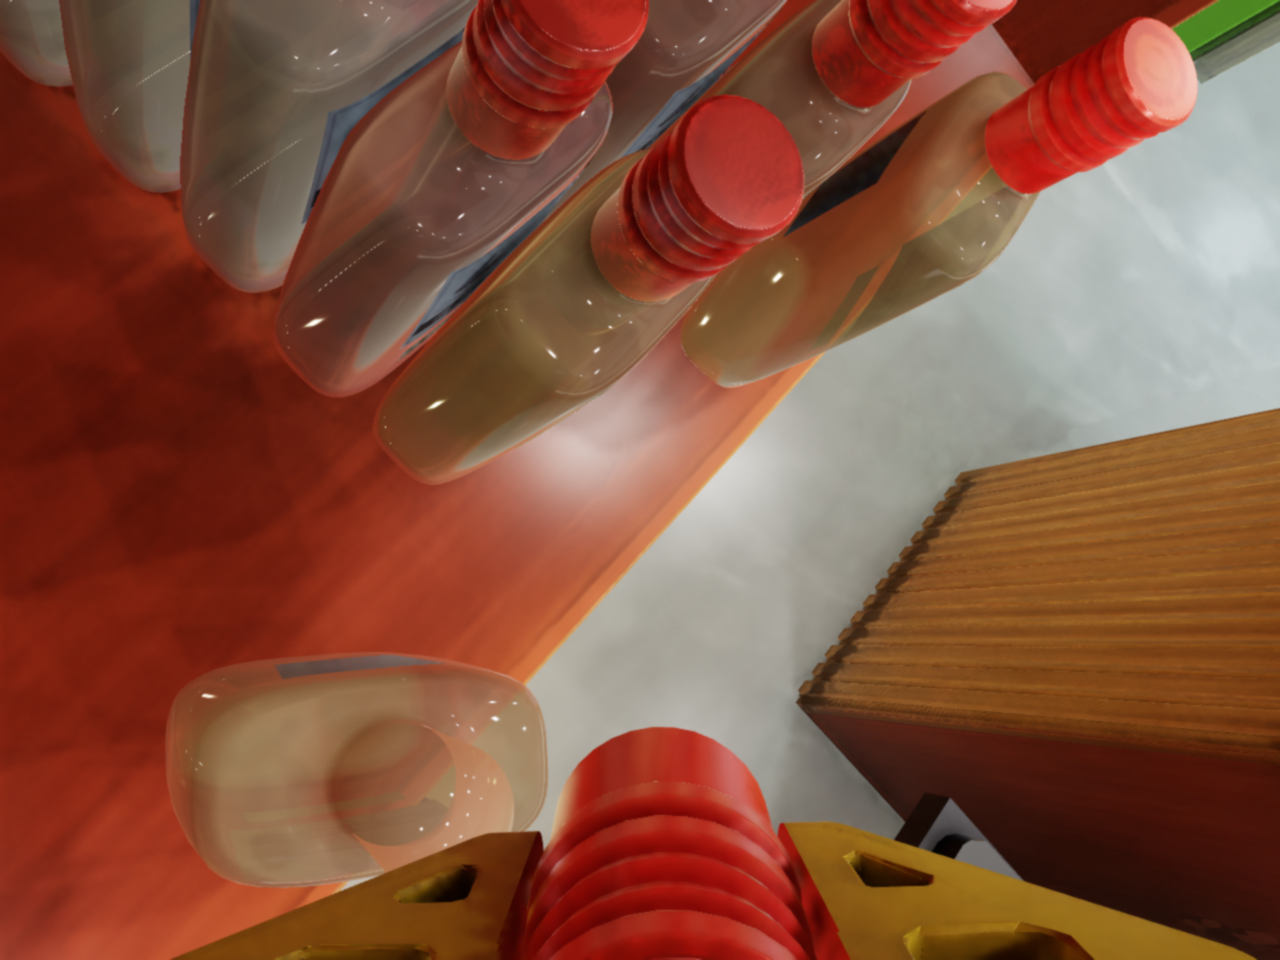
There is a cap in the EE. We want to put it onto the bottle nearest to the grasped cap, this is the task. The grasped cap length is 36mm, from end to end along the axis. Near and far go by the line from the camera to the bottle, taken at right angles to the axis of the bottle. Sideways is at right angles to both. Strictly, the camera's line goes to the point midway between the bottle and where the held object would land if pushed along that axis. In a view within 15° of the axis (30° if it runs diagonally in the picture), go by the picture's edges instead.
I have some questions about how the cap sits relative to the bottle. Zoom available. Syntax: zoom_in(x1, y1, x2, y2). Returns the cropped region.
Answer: zoom_in(230, 250, 940, 960)
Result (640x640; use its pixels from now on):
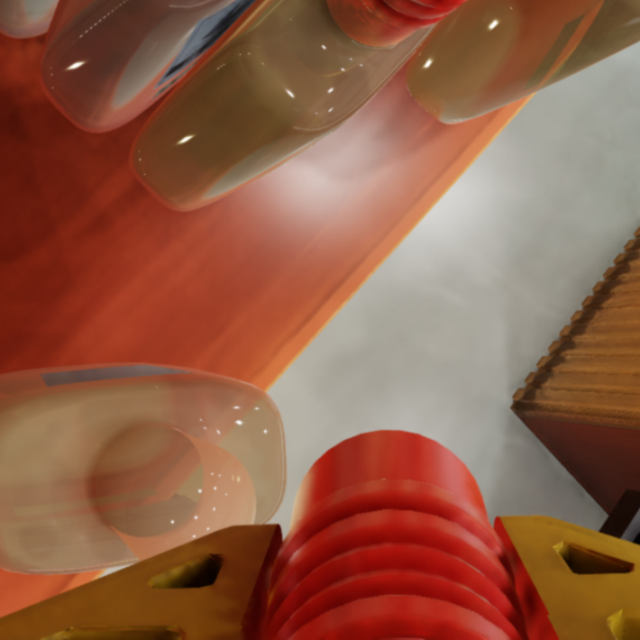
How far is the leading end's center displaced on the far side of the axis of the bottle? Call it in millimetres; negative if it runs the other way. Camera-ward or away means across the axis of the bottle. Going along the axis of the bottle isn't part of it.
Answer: 9
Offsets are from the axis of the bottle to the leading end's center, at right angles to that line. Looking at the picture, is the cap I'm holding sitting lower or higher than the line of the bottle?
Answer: higher
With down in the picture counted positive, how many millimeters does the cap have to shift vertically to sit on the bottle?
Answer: 10 mm
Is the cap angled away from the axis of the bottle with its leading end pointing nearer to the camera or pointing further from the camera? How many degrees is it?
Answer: Further, 14 deg
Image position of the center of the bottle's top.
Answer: (192, 510)
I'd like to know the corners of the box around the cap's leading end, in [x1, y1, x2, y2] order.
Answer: [292, 427, 484, 608]
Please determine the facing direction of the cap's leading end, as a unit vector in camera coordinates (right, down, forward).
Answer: [0.00, -0.14, 0.99]
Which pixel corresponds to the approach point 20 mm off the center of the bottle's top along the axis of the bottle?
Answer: (232, 538)
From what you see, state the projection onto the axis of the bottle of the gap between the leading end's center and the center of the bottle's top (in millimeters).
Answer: 38 mm
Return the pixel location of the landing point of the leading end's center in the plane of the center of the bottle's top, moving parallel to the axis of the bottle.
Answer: (275, 474)
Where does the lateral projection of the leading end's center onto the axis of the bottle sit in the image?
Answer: (281, 572)
